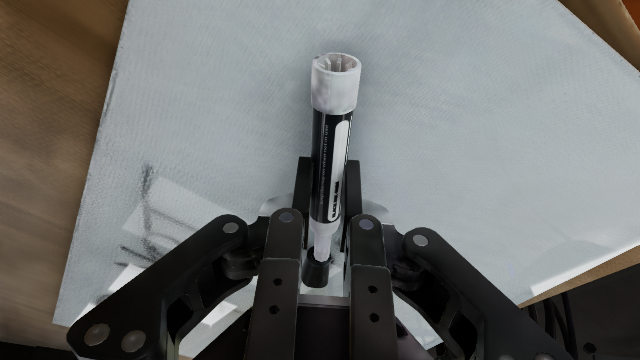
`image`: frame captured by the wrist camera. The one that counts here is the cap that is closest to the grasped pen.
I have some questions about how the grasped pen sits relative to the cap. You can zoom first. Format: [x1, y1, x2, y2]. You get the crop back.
[270, 200, 370, 300]
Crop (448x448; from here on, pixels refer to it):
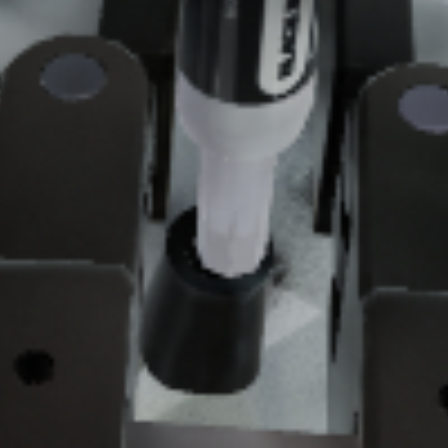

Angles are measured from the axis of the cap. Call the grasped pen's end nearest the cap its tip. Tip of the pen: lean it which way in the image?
Left

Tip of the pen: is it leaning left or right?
Right.

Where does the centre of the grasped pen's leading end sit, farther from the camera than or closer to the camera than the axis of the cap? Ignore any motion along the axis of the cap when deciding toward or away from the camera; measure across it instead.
Closer
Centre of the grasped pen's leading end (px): (230, 248)
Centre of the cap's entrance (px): (220, 247)
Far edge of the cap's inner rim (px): (227, 218)
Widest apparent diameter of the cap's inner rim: 73 px
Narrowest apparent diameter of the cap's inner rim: 60 px
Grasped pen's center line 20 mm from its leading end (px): (238, 151)
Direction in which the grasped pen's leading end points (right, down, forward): [-0.04, 0.73, 0.68]
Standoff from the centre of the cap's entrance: 10.0 mm
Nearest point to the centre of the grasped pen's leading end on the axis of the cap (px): (231, 203)
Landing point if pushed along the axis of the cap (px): (219, 292)
